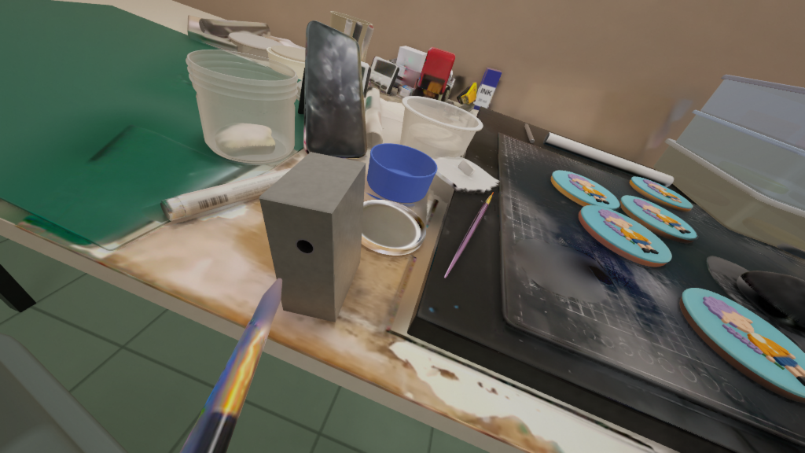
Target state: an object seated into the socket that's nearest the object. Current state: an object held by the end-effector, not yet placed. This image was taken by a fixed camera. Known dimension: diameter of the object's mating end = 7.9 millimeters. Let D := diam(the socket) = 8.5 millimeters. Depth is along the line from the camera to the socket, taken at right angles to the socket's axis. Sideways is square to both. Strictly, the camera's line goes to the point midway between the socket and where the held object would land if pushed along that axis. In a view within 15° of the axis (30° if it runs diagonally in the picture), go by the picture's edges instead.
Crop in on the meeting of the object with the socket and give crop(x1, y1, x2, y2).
crop(210, 200, 380, 370)
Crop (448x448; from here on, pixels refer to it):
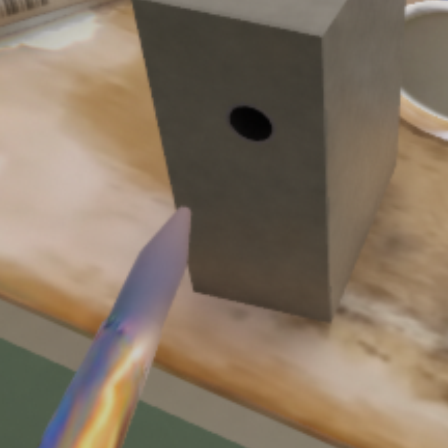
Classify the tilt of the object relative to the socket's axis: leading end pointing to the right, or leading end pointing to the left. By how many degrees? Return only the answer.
Left, 8°
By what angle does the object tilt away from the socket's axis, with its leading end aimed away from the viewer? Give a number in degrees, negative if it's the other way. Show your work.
If it were straight, the object would be seen about 57° from end-on
It's seen about 47° from end-on
Its back end leans 57 - 47 = 10° toward the viewer, so its leading end points away from the viewer
Final answer: 10
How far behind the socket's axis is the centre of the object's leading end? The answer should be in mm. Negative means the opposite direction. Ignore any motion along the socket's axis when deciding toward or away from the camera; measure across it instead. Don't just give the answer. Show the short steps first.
Leading end at [184, 211], socket at [250, 123]
Gap along the axis ≈ 28.0 mm
Pushed straight in, it lands at [263, 98]
Its miss has a component of 28.0 px toward the viewer
Scale that way ≈ 3.66 px/mm
Offset = 28.0 / 3.66 = 7.7 mm
Final answer: -7.7
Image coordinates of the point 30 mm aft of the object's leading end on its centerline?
[106, 390]
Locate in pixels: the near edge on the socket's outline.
[259, 111]
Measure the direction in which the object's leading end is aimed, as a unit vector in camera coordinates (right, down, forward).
[-0.06, -0.55, 0.83]
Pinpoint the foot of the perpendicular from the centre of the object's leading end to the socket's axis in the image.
[172, 237]
